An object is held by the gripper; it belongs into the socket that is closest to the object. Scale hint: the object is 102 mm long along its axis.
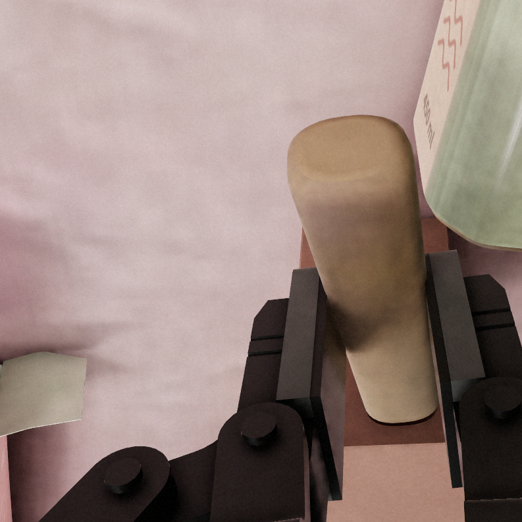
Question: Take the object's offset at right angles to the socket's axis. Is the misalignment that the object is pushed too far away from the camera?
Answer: No

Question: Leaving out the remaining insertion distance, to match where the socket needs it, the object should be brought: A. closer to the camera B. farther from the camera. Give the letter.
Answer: B

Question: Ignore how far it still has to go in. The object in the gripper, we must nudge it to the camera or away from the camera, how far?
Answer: Away from the camera, 10.7 mm.

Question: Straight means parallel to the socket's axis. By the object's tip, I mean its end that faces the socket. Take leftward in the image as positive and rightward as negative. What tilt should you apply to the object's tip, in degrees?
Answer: 2.8°

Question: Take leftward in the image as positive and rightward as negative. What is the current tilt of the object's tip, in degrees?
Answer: -2.8°

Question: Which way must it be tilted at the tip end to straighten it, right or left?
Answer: left

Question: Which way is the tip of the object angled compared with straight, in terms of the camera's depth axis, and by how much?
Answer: Away from the camera, 17.2°

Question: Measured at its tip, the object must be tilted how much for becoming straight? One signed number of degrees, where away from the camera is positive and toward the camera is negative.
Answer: -17.2°
